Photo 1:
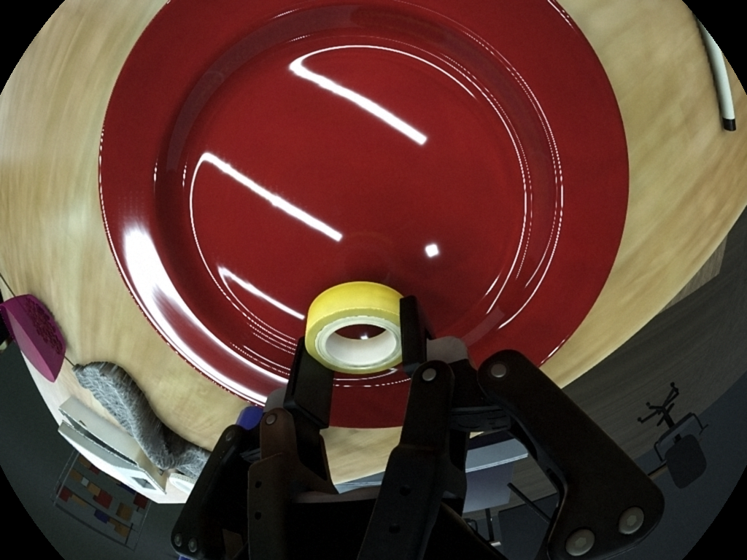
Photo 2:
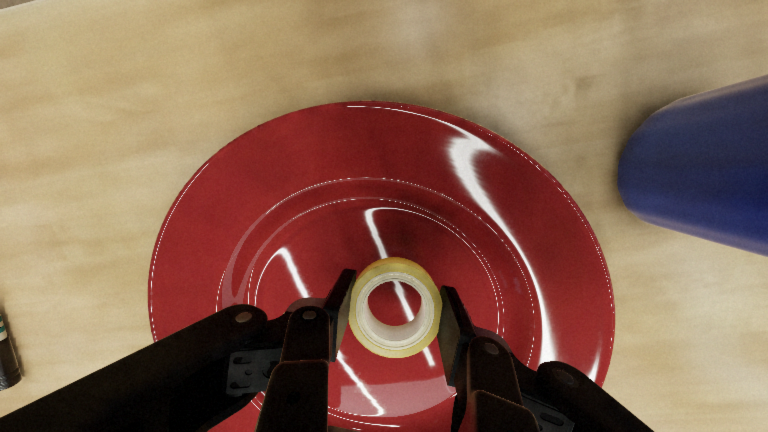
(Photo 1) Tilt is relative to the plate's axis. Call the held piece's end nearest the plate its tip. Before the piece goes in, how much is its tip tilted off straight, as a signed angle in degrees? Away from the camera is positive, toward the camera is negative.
-9°
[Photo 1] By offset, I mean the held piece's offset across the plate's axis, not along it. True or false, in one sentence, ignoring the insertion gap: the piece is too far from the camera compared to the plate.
True, it is too far from the camera.
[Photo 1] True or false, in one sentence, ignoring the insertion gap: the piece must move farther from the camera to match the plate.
False, it must not move farther from the camera.
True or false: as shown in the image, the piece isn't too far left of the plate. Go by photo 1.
True
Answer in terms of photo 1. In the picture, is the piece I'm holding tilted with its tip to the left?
Yes
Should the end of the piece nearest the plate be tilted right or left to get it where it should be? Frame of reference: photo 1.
right
